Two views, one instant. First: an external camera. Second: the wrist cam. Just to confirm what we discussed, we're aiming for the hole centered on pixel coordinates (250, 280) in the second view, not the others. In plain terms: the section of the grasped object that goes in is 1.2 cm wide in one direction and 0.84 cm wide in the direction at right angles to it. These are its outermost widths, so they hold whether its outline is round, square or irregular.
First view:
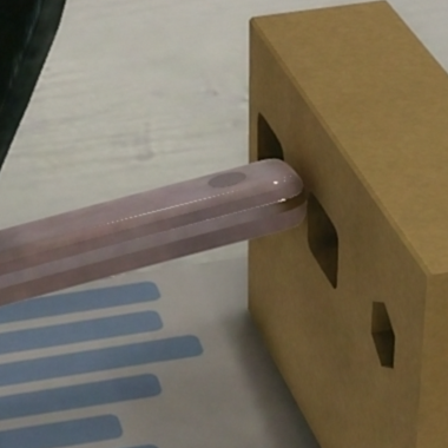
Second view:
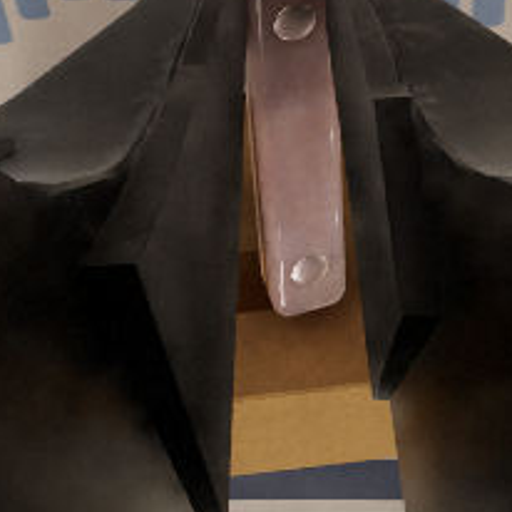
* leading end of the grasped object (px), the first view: (304, 187)
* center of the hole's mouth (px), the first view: (322, 239)
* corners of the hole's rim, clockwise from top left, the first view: (308, 185), (339, 232), (337, 294), (307, 245)
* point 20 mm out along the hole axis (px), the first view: (191, 259)
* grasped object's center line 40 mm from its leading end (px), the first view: (44, 255)
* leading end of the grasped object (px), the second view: (304, 299)
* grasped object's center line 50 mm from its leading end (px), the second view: (288, 44)
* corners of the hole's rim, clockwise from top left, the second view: (205, 255), (290, 246), (297, 306), (207, 317)
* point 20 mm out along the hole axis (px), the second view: (238, 204)
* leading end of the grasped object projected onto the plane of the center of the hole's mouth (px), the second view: (304, 300)
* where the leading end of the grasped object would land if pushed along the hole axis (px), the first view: (305, 186)

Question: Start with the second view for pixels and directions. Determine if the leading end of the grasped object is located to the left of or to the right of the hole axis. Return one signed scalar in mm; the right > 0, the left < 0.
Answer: 8.2

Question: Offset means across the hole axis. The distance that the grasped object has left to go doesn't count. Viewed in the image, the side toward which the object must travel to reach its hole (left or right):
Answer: Left

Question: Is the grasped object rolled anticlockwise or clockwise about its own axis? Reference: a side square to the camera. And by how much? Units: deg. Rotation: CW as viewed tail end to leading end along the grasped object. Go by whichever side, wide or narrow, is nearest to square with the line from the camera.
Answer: anticlockwise, 15 degrees

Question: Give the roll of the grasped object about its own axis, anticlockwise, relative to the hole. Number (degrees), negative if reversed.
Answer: 13

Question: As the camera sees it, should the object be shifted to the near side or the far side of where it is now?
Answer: the far side

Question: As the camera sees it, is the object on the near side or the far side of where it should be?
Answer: the near side

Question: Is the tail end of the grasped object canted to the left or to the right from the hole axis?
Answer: right

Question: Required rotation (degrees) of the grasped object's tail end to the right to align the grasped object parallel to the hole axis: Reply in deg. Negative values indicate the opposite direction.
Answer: -2

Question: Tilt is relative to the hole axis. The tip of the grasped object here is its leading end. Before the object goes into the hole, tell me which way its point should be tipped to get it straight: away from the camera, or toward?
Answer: Away

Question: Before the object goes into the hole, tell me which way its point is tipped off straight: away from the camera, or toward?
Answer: Toward

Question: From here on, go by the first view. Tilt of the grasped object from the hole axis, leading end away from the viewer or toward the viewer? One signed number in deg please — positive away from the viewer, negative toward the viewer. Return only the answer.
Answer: -6

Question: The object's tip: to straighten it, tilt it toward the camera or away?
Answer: Away, by 6°.
